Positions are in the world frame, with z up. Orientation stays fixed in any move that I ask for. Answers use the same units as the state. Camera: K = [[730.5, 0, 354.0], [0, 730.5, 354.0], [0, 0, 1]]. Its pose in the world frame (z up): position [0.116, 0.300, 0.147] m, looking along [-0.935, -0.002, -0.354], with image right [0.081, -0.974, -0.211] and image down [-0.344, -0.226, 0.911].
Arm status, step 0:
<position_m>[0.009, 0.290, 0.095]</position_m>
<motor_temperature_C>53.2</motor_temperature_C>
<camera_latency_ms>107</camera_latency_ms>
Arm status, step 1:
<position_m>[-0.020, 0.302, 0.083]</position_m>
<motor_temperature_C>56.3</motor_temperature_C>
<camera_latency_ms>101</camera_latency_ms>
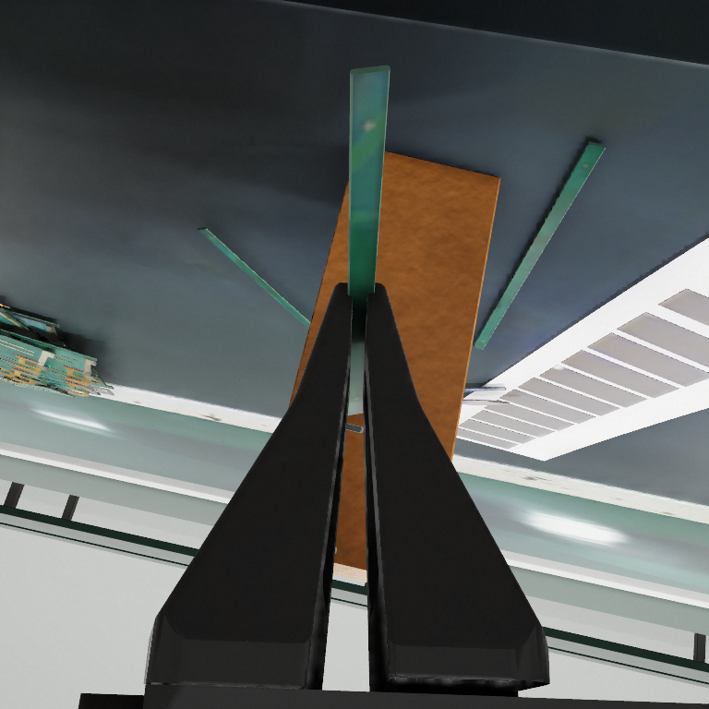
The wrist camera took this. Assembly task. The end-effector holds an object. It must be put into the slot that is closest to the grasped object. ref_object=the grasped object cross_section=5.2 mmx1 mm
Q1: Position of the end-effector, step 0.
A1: [0.009, 0.290, 0.095]
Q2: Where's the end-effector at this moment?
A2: [-0.020, 0.302, 0.083]
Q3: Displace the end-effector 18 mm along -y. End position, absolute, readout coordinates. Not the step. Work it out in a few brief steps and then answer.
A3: Now at [-0.020, 0.302, 0.083]
Move by [0.000, -0.018, 0.000]
x: -0.020 + 0.000 = -0.020
y: 0.302 - 0.018 = 0.284
z: 0.083 + 0.000 = 0.083
Final answer: [-0.020, 0.284, 0.083]
